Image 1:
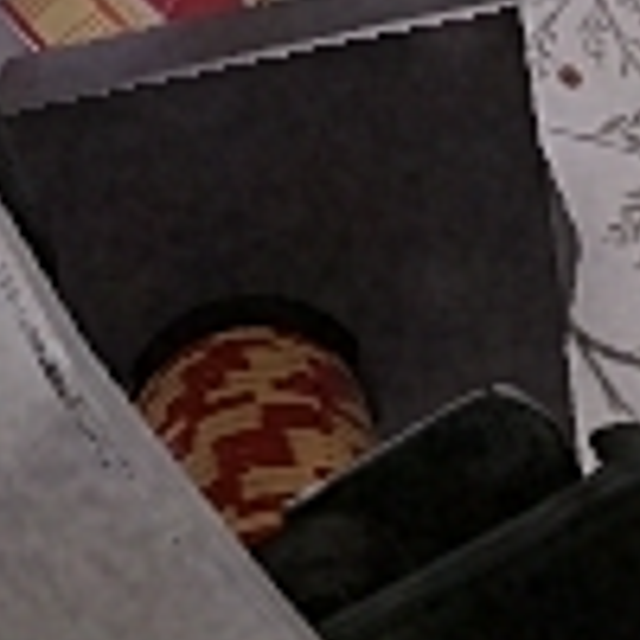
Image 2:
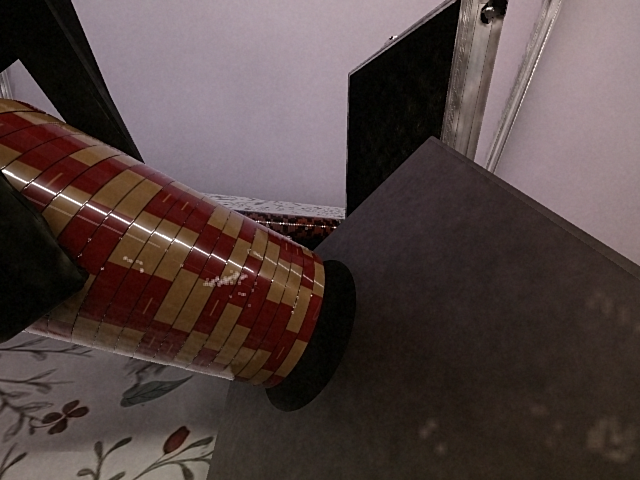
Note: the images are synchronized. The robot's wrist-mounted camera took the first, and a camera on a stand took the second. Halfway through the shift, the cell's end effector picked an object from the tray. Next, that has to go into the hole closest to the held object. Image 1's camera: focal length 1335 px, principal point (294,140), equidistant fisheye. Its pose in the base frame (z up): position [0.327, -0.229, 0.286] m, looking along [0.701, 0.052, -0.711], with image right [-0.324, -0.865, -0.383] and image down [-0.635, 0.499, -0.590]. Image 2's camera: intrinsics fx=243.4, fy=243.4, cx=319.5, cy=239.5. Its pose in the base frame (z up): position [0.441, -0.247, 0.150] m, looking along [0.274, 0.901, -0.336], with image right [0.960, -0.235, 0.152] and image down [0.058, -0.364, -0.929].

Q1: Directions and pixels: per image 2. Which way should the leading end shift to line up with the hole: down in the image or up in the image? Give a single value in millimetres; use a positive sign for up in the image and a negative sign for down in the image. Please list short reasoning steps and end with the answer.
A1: Leading end at (285,312), hole at (303,324)
Gap along the axis ≈ 7.4 mm
Pushed straight in, it lands at (305,321)
Its miss has a component of 3.5 px up in the image
Scale that way ≈ 3.4 px/mm
Offset = 3.5 / 3.4 = 1.0 mm
Final answer: -1.0

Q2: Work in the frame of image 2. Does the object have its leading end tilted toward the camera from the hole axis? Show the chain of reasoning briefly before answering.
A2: If it were straight, the object would be seen about 65° from end-on
It's seen about 67° from end-on
Its back end leans 67 - 65 = 2° away from the camera, so its leading end points toward the camera
Final answer: yes

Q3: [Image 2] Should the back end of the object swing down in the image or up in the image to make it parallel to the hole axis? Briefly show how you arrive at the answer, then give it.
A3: Leading end at (285,312)
50 mm back along its center line: (88,236)
If it were straight, that would be at (94,224)
The difference has a component of 14.3 px down in the image
At about 5.04 px/mm, that's 14.3 / 5.04 = 2.8 mm
Its back end leans asin(2.8 / 50) = 3° that way, so its leading end points up in the image
Final answer: up
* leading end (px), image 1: (250,432)
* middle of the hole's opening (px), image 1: (252,414)
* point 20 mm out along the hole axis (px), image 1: (261,472)
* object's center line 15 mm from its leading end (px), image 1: (260,481)
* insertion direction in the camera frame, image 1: [-0.10, -0.27, 0.96]
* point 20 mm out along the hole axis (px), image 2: (246,298)
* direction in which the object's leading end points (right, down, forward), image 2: [0.81, 0.44, 0.39]
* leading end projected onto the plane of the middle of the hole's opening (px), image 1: (247,411)
